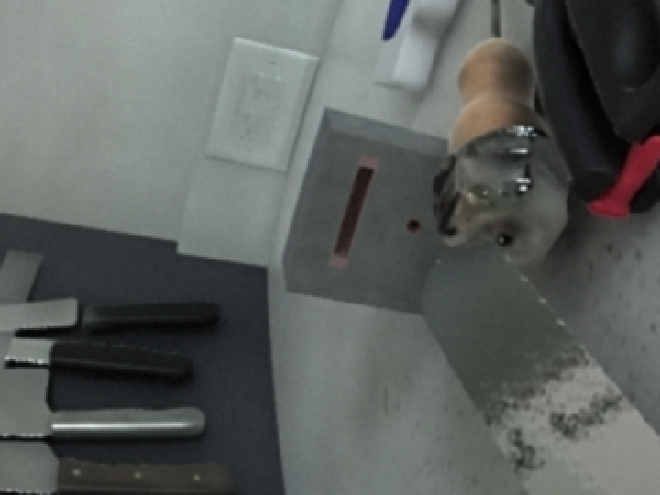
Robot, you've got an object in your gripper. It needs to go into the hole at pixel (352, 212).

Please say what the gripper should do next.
Tilt the object's tail end 4 deg to the left and 7 deg nearer to the camera, pivoting on its leading end. Twist it 18 deg anticlockwise, as seen from its tail end. Move the object 19 mm to the left and 4 mm further from the camera. Then push it straight in.
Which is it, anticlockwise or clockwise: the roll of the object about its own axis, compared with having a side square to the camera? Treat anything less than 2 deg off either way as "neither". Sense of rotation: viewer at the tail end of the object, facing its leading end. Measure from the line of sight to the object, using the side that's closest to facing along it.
anticlockwise
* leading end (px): (441, 256)
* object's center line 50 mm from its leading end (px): (520, 368)
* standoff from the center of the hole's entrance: 60 mm
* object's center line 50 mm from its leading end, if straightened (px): (497, 355)
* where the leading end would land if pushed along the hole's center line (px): (400, 179)
